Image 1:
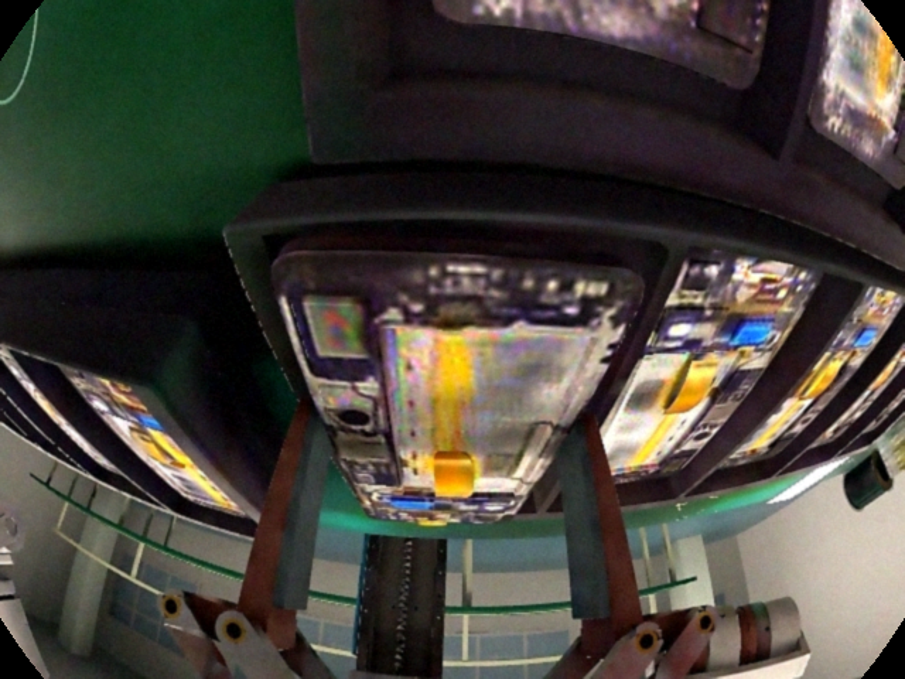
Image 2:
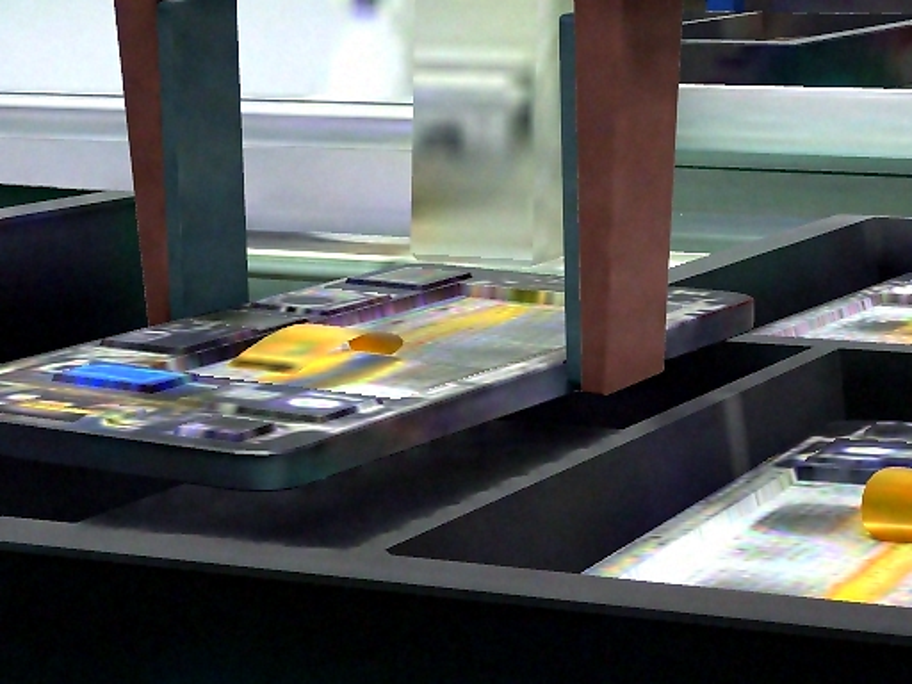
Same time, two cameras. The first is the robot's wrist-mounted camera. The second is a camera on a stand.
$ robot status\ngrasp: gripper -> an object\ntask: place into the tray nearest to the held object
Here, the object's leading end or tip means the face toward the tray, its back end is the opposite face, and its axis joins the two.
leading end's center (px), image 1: [445, 445]
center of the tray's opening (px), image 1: [461, 444]
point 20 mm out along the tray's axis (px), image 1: [461, 495]
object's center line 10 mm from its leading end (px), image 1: [445, 472]
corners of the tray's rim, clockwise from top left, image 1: [259, 234], [674, 242], [537, 513], [380, 510]
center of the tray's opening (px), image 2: [363, 414]
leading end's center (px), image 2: [354, 377]
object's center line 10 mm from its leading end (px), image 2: [353, 317]
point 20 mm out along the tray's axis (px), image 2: [360, 292]
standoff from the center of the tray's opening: 4.5 mm
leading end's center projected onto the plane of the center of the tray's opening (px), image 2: [354, 403]
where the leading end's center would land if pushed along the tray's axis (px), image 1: [445, 434]
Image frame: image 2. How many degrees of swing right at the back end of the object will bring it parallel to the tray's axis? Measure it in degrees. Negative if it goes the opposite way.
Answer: -1
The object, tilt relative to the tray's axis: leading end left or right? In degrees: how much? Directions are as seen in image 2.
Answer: 1° left
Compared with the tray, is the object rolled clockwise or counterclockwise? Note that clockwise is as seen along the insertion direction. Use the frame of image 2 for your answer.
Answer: clockwise
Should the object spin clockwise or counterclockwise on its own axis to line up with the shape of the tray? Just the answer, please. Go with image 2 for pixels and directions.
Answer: counterclockwise
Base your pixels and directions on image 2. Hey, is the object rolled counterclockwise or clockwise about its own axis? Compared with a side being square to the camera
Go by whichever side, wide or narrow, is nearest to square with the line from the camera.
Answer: clockwise
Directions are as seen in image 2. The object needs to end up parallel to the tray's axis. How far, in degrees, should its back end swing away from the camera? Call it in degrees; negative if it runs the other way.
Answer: 1
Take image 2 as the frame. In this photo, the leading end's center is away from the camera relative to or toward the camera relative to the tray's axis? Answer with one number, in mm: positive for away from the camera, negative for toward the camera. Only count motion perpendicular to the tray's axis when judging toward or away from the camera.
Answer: 9.3
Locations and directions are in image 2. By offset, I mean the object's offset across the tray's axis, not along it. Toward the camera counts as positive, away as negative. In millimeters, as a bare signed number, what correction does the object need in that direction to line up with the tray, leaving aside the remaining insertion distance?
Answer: 9.3
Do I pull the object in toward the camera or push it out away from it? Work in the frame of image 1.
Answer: Push it out away from the camera, 7.3 mm.
